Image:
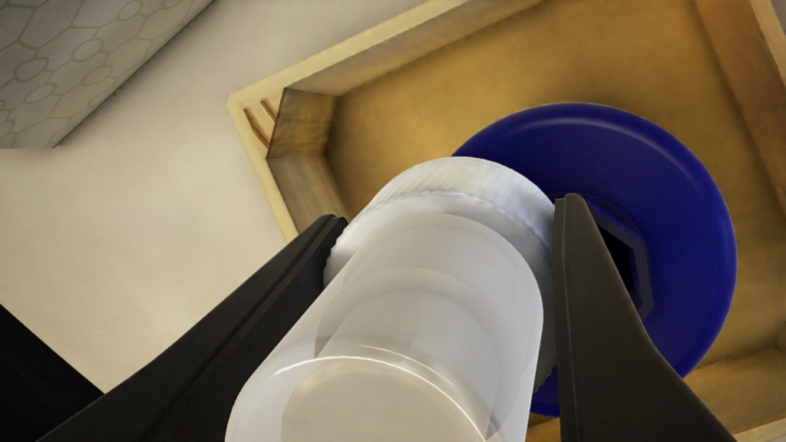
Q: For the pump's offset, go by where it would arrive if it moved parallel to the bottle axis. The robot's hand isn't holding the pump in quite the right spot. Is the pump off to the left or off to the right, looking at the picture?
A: It's off to the left.
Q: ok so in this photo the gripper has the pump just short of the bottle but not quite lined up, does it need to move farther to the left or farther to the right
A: farther to the right
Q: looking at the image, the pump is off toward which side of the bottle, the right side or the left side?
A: the left side
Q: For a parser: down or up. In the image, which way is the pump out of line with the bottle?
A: up
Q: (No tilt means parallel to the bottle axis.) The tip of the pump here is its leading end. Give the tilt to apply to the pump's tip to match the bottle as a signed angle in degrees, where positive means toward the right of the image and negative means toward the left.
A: -2.1°
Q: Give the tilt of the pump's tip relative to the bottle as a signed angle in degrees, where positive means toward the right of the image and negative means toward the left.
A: +2.1°
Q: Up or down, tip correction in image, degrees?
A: Down 9.3°
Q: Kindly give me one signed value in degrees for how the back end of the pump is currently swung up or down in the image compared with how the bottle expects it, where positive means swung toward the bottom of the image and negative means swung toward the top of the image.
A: +9.3°
